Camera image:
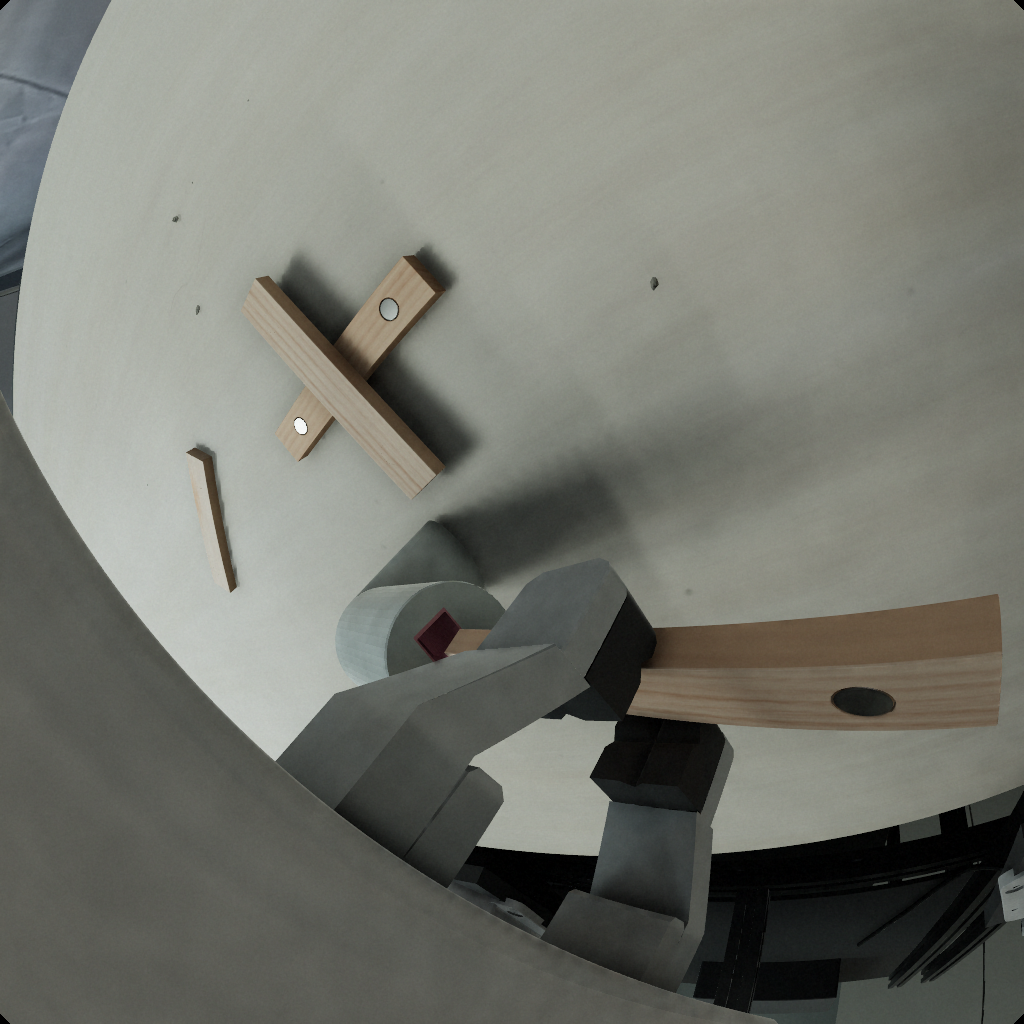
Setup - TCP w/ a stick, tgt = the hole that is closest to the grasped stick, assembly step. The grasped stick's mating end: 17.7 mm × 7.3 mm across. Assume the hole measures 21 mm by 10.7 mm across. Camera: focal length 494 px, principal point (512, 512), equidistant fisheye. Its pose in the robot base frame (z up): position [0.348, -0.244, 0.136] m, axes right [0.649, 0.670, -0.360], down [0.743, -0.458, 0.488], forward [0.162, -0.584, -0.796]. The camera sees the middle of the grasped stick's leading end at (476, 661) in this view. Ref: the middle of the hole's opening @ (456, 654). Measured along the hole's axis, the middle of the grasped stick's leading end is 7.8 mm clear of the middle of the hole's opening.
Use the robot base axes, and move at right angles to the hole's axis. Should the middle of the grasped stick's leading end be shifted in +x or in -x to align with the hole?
-x
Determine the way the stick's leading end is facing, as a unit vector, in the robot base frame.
[-0.10, -0.94, -0.33]
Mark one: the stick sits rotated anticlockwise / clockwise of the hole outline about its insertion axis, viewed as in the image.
anticlockwise
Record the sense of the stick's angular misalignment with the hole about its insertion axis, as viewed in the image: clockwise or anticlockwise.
anticlockwise
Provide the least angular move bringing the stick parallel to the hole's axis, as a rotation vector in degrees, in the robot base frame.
[2, 0, 0]
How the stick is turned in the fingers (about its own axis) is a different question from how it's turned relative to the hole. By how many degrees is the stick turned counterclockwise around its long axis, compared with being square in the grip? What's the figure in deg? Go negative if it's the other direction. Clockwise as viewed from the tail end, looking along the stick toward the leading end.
8
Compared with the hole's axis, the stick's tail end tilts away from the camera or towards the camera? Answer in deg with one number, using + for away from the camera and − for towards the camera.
1
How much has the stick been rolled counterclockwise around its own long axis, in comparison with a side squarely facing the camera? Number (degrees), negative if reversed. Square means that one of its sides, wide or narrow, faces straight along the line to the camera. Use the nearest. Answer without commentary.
-29
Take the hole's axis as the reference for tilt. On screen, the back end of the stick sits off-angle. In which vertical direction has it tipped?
Up
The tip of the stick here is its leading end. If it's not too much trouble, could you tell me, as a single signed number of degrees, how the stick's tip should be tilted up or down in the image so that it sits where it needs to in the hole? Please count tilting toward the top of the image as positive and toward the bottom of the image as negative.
+2°
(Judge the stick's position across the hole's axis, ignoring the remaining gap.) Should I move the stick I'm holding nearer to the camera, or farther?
I should move it nearer.
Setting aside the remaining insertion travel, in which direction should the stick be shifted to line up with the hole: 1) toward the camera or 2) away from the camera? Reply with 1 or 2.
1
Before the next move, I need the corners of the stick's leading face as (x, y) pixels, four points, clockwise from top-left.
(459, 628), (507, 668), (493, 692), (443, 652)
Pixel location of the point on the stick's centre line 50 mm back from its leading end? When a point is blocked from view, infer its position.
(633, 674)
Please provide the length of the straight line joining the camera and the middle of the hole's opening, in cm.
12.9 cm
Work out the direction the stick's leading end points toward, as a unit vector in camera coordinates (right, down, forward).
[-0.58, 0.19, 0.79]
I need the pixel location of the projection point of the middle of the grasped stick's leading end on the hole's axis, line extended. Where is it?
(470, 657)
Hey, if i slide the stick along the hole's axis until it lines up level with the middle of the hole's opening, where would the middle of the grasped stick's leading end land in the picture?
(461, 658)
